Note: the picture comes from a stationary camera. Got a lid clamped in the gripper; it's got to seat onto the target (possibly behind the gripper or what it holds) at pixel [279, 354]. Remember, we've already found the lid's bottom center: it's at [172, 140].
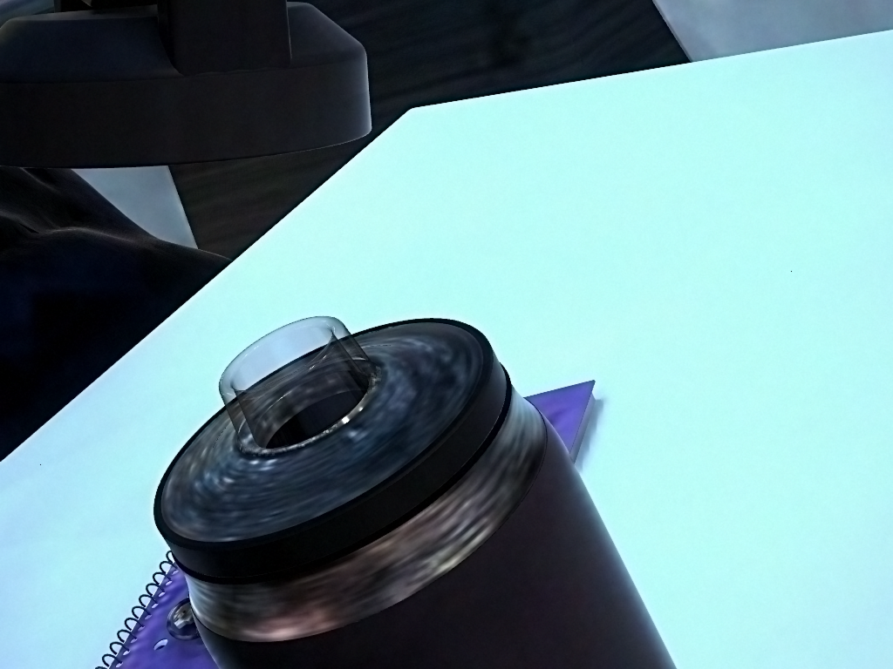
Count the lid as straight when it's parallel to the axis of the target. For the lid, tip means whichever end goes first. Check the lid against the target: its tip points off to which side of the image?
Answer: Left
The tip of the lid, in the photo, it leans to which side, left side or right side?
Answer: left
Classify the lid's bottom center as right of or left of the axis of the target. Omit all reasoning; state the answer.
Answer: right
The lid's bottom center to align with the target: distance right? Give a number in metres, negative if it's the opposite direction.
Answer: -0.002
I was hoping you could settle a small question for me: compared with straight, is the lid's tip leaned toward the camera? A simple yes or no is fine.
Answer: Yes
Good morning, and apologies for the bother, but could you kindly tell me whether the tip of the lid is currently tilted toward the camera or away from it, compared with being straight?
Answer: Toward
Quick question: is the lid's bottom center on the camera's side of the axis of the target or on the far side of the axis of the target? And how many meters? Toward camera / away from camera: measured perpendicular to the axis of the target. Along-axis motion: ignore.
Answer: 0.002 m to the far side
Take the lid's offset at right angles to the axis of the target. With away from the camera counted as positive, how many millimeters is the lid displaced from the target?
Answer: 2 mm
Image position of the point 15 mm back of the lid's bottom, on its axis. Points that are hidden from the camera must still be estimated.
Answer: [165, 60]
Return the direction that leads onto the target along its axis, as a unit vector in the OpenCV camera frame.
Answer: [0.42, 0.81, 0.40]
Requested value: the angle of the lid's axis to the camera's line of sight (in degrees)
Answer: 84
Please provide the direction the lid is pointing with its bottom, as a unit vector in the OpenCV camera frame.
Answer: [0.05, 0.97, 0.23]
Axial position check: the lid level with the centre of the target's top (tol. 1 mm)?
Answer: no
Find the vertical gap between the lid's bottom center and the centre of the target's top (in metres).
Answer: 0.047
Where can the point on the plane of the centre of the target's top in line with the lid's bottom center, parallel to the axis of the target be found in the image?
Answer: [287, 344]
